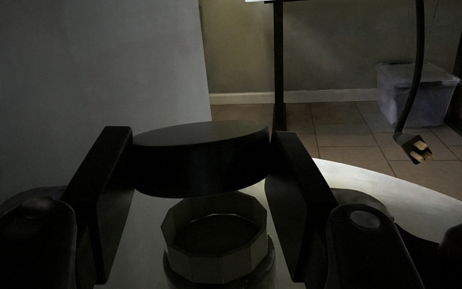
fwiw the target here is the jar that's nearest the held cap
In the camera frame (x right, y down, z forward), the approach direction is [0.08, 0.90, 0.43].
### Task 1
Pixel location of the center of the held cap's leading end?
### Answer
x=203, y=174

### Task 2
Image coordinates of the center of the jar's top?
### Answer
x=214, y=218

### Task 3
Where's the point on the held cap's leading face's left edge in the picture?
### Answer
x=133, y=183

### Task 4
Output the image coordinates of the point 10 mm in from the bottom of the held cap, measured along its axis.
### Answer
x=199, y=144

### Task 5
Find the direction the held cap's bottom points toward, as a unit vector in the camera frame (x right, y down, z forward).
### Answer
[0.10, 0.97, 0.20]

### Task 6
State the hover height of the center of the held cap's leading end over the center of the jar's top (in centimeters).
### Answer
2.1

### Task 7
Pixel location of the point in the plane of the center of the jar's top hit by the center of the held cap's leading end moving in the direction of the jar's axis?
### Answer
x=210, y=225

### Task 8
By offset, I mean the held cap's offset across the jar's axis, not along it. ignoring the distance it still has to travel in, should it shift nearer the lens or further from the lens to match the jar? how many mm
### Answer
further from the lens, 3 mm

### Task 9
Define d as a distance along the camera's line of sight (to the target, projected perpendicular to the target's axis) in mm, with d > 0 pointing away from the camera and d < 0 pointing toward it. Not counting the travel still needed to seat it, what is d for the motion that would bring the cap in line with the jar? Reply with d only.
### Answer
3

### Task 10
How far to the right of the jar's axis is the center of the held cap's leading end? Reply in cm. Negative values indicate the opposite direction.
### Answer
-0.2

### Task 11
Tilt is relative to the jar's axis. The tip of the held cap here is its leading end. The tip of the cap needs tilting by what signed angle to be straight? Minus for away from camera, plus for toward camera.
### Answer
-14°

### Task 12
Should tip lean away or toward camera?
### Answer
away
